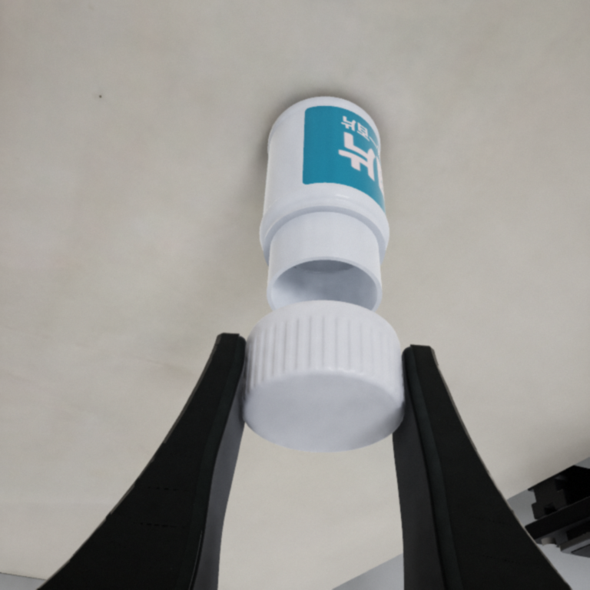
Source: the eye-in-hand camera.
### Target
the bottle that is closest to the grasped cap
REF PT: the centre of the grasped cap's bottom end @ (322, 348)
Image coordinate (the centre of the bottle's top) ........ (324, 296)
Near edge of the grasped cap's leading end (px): (322, 298)
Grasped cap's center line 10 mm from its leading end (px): (322, 385)
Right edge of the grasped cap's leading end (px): (399, 348)
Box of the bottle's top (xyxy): [266, 256, 382, 331]
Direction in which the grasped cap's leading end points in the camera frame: [0.03, -0.76, 0.65]
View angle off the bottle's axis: 50 deg
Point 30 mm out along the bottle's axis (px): (324, 393)
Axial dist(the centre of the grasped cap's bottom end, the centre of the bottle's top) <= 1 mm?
No
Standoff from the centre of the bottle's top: 22.5 mm
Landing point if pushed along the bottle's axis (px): (322, 277)
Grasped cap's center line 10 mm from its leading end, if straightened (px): (322, 385)
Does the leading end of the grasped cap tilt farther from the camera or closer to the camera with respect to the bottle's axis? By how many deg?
0 deg
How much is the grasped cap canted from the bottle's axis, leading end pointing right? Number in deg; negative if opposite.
0
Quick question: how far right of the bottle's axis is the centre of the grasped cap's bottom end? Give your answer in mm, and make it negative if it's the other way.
-0.4
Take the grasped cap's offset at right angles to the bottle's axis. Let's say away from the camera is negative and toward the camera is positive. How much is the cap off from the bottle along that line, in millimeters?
+7.7 mm
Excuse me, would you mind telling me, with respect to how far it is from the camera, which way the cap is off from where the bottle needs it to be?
Too near the camera
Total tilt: 0 deg
